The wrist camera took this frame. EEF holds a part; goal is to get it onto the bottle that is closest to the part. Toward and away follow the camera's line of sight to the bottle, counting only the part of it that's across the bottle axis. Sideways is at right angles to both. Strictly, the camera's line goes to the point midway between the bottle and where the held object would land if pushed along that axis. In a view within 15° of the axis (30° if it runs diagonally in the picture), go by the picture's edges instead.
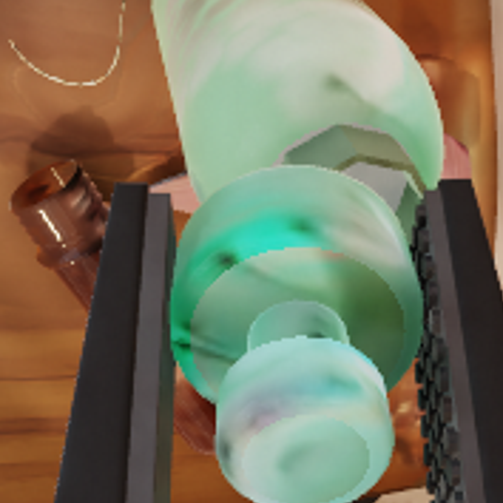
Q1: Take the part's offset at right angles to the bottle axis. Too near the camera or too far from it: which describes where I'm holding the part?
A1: Too near the camera.

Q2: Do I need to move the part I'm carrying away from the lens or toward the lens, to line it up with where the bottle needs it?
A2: I need to move it away from the lens.

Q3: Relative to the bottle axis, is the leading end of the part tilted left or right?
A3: right

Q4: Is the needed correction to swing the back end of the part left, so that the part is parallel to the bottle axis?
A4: no

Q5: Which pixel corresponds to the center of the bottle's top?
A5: [361, 226]

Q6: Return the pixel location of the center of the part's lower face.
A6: [292, 267]

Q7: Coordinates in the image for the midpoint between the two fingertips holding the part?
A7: [292, 236]

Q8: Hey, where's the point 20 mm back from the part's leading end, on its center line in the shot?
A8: [298, 347]

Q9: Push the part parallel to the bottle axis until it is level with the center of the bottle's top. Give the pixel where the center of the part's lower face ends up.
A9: [262, 191]
